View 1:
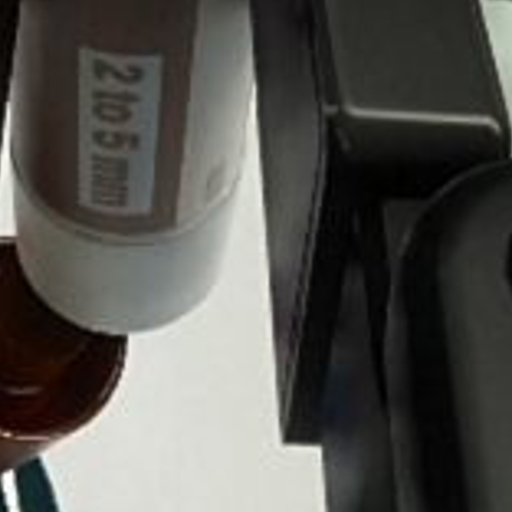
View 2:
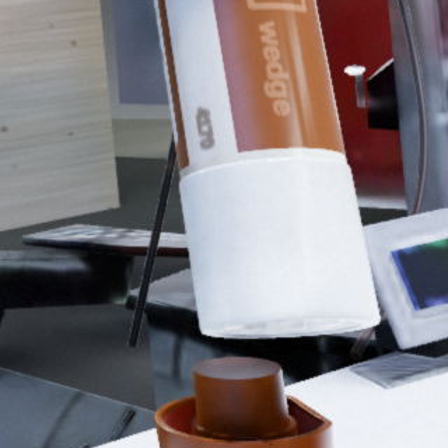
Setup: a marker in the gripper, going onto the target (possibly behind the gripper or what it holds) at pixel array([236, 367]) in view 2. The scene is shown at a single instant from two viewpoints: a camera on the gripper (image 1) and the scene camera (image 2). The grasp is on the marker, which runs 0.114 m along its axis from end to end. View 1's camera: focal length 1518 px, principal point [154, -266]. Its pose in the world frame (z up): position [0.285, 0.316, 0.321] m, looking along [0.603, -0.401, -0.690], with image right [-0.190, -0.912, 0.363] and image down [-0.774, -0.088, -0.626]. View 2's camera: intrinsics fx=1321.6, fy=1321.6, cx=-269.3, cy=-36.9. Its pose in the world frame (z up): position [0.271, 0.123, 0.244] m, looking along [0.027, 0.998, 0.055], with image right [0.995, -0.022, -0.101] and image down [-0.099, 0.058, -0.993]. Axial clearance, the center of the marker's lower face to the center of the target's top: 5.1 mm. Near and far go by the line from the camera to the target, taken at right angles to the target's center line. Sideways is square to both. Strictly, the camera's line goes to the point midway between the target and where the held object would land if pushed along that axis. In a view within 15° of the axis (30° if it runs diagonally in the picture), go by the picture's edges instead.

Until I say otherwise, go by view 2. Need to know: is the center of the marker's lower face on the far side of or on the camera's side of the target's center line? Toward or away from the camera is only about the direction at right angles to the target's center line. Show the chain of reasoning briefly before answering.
View 2: leading end at [289, 329], target at [236, 367]
View 1: leading end at [123, 228], target at [44, 302]
Let g be the gap along the axis, d the offset away from view 2's camera, and s the offset to the right in view 2
s ≈ 5.8 mm
In view 2 it looks 3.8 mm out along the axis: 0.97 g + 0.26 d = 3.8
In view 1 it looks 1.0 mm across the axis (right is positive): -0.89 d - 0.45 s = 1.0
Solving: g = 5.0 mm, d = -4.1 mm
So: Camera's side
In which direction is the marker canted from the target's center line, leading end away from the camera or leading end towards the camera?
Towards
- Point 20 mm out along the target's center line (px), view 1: [130, 201]
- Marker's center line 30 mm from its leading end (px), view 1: [132, 32]
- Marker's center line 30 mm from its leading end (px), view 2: [242, 59]
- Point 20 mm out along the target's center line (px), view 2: [214, 185]
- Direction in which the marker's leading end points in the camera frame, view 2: [0.02, 0.93, -0.37]
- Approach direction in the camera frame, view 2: [0.10, 0.99, -0.06]
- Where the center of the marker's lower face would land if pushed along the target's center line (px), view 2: [294, 377]
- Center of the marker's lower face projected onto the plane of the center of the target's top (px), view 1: [102, 252]
